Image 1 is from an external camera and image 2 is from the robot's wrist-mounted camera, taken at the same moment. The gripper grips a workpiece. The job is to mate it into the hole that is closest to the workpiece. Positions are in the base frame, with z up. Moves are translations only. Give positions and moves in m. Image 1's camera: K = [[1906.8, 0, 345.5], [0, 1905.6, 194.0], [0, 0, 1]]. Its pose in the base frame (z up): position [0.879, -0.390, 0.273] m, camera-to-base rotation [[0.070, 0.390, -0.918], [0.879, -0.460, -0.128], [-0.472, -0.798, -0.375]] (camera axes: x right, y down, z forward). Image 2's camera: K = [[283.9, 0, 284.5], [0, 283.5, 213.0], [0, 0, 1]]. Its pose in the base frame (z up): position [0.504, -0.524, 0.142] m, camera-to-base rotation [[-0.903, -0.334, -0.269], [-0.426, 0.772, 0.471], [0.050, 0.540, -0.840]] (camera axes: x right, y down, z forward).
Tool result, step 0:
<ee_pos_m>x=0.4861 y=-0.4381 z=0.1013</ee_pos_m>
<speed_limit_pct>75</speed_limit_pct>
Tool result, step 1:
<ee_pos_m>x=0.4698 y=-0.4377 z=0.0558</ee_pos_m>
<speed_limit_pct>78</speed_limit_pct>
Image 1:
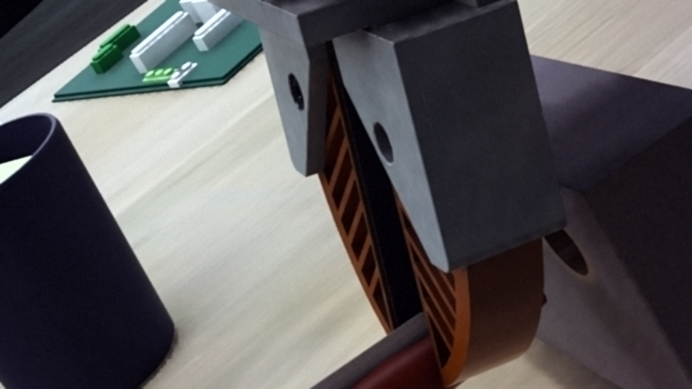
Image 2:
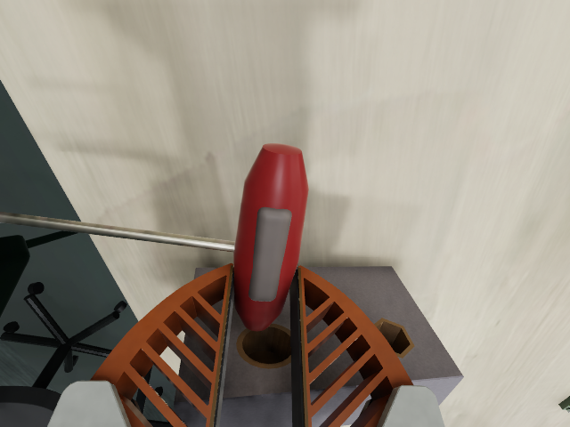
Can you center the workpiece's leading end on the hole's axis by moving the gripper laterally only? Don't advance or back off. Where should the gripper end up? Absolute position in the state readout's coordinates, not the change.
x=0.4634 y=-0.4397 z=0.0580
